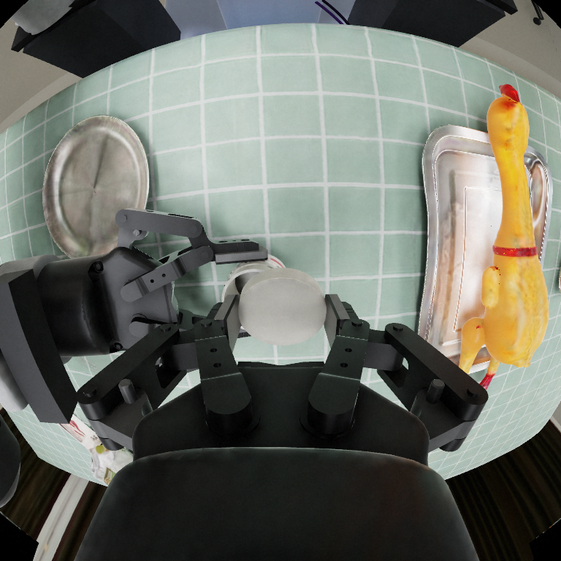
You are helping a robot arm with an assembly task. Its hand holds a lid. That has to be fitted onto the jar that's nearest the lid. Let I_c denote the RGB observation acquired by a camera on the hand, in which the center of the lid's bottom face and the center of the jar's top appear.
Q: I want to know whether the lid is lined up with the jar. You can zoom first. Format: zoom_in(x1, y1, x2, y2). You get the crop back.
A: zoom_in(200, 190, 420, 410)
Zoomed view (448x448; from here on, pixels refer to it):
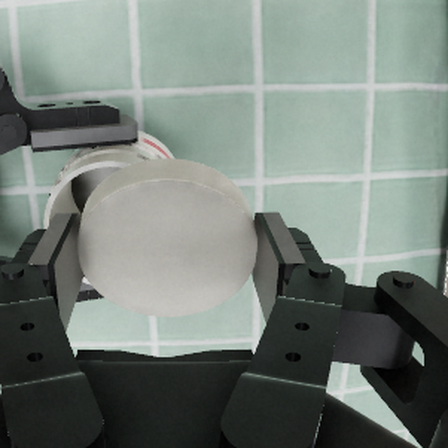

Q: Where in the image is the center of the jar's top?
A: (112, 228)

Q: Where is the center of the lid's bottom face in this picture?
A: (167, 232)

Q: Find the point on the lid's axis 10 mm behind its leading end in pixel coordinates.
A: (167, 253)

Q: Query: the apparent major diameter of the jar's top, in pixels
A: 139 px

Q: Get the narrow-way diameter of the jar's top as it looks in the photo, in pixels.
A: 126 px

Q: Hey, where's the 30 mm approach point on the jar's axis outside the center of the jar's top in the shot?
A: (101, 271)

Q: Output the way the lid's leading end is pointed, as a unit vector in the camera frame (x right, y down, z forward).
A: [0.01, -0.55, 0.83]

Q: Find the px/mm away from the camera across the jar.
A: 2.8

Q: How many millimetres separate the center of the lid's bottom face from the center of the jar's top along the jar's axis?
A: 9.8 mm

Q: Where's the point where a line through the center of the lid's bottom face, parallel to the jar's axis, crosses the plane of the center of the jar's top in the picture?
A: (167, 220)

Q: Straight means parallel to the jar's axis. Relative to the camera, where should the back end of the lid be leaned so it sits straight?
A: Toward the camera

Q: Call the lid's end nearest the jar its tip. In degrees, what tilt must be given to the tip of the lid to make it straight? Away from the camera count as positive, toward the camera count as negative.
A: +15°

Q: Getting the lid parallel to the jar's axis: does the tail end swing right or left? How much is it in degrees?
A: Left, 2 degrees

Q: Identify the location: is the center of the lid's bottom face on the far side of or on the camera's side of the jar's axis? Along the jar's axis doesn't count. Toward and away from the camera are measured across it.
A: Camera's side
